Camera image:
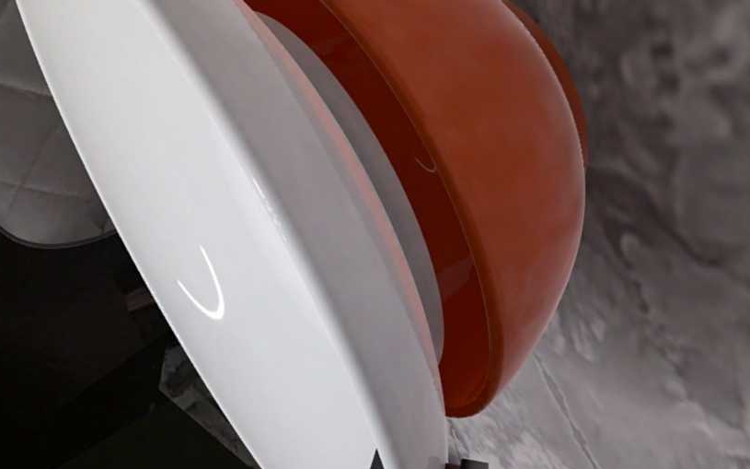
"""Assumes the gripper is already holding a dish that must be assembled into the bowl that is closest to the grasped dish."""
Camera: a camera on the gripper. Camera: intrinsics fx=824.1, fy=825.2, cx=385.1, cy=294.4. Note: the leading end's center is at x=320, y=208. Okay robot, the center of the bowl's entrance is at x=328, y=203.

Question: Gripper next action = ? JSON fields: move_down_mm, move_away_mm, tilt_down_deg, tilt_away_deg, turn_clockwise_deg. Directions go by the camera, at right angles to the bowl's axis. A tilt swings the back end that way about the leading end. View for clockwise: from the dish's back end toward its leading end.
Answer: {"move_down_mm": -0.2, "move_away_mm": 4.9, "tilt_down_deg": 1, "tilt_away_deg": 0, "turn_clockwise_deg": 0}
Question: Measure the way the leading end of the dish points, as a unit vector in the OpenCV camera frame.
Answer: [0.81, -0.48, 0.34]
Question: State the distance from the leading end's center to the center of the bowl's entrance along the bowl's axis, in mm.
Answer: 4
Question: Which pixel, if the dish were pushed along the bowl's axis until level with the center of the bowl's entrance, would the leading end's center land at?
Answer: x=335, y=200
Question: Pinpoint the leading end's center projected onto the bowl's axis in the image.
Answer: x=313, y=211
